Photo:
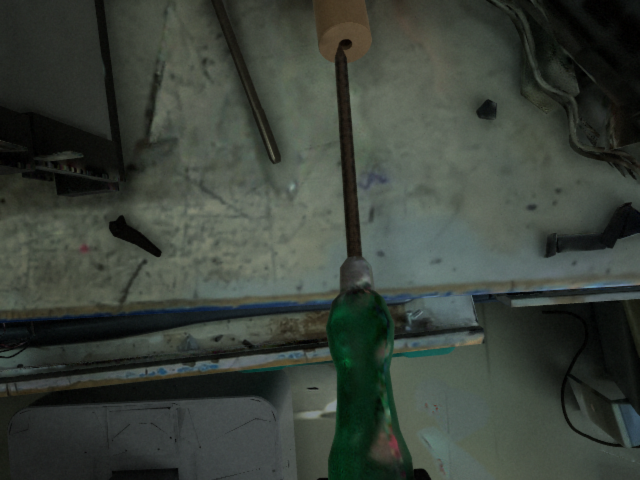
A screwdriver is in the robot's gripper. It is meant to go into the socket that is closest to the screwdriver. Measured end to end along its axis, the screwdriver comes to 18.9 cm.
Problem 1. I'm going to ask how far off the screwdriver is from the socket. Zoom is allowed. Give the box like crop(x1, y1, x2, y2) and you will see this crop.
crop(280, 0, 410, 130)
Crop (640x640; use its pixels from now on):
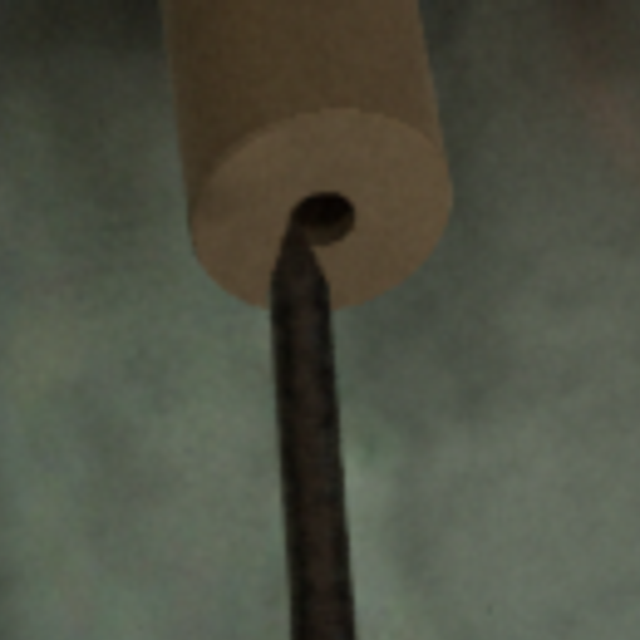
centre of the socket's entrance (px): (321, 220)
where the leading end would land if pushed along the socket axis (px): (286, 184)
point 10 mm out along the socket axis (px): (336, 314)

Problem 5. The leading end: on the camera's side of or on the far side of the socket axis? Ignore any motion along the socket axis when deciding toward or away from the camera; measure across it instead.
camera's side

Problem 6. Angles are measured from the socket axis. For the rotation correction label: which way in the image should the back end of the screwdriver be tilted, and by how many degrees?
Right, 3.3°

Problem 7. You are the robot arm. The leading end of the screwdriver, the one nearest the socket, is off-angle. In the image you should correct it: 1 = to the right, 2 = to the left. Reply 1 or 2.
2
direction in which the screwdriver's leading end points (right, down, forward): [-0.04, -0.93, 0.38]
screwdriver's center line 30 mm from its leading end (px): (316, 538)
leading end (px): (294, 232)
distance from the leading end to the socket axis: 5 mm
